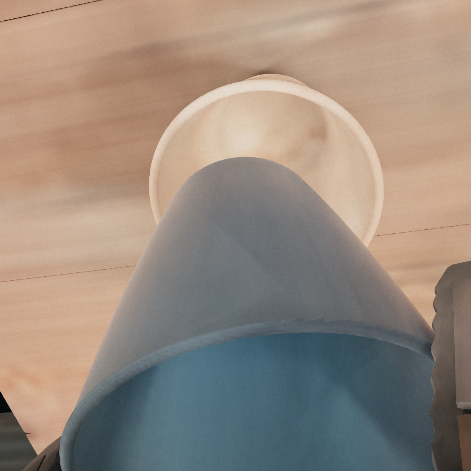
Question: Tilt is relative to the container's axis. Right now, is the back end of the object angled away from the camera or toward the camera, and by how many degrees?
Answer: Away from the camera, 7 degrees

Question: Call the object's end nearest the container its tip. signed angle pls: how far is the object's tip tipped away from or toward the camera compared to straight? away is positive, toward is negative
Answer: -7°

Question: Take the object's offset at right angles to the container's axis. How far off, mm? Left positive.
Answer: 6.8 mm

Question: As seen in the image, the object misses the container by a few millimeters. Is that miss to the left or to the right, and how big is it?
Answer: To the left, 6.8 mm

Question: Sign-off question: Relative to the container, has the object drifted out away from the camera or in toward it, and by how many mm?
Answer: In toward the camera, 3.5 mm

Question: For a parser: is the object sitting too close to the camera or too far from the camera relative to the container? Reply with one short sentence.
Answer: It is too close to the camera.

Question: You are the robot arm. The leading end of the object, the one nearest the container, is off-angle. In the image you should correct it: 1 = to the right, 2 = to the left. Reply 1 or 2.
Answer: 1

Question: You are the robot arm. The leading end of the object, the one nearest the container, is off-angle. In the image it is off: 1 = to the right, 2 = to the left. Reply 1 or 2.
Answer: 2
